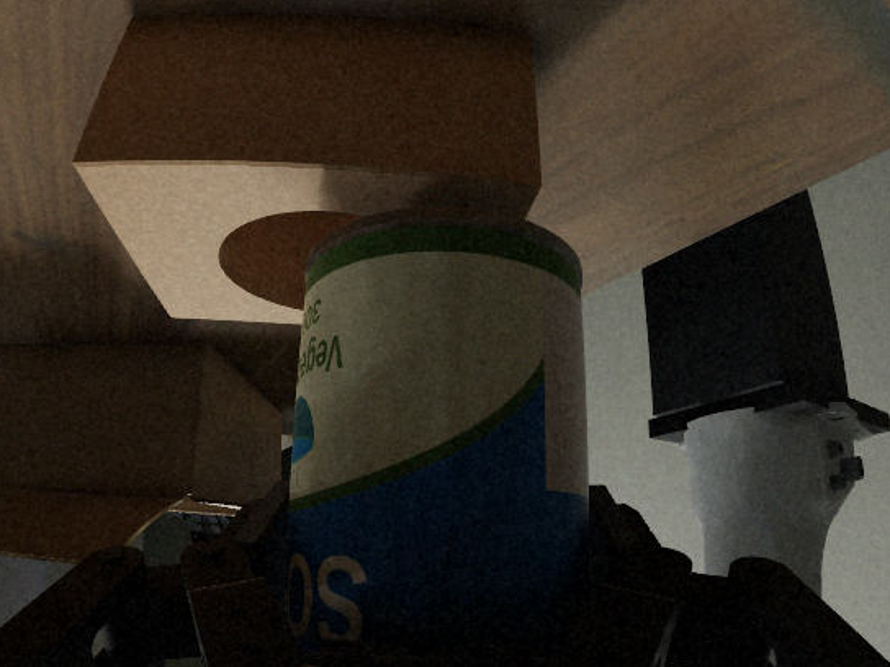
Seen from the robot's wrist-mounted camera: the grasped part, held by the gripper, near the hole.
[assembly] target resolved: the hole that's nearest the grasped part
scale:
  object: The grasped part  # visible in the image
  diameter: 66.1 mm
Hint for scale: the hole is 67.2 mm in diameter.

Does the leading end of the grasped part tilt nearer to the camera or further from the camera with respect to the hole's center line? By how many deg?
Nearer, 0.8°
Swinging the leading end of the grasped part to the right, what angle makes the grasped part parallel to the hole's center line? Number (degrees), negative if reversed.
0.6
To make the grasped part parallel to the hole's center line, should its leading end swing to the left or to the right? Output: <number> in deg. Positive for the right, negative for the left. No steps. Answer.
0.6
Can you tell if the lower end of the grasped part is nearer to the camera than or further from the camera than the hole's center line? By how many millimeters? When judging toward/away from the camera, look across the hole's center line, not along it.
Nearer, 33 mm
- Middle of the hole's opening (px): (330, 270)
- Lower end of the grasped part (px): (443, 278)
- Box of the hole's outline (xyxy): [218, 211, 443, 314]
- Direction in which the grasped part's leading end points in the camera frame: [0.02, -0.97, 0.24]
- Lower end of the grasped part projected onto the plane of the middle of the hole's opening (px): (445, 221)
